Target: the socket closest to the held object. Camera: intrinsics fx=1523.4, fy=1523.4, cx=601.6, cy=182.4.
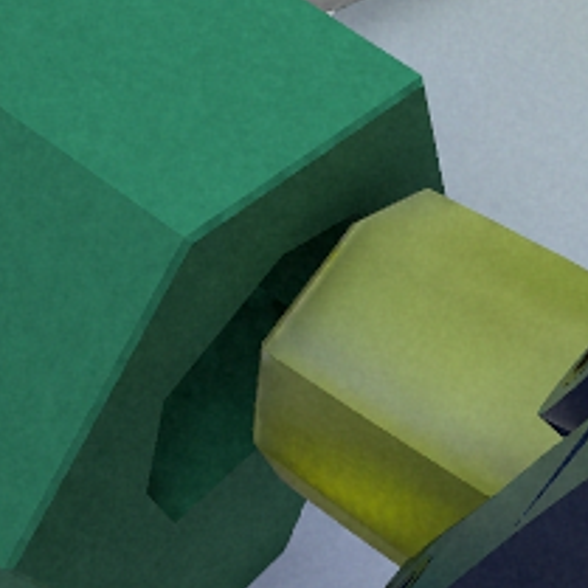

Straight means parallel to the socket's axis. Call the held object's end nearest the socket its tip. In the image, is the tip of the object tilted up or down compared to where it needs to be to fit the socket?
down
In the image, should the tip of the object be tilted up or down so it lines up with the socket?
up
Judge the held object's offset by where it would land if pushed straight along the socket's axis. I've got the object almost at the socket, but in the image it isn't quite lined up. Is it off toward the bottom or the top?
top
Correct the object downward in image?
Yes
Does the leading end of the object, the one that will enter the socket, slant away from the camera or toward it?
away
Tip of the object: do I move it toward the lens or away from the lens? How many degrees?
Toward the lens, 6°
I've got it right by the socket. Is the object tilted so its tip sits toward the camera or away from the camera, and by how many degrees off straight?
Tip away from the camera, 6°
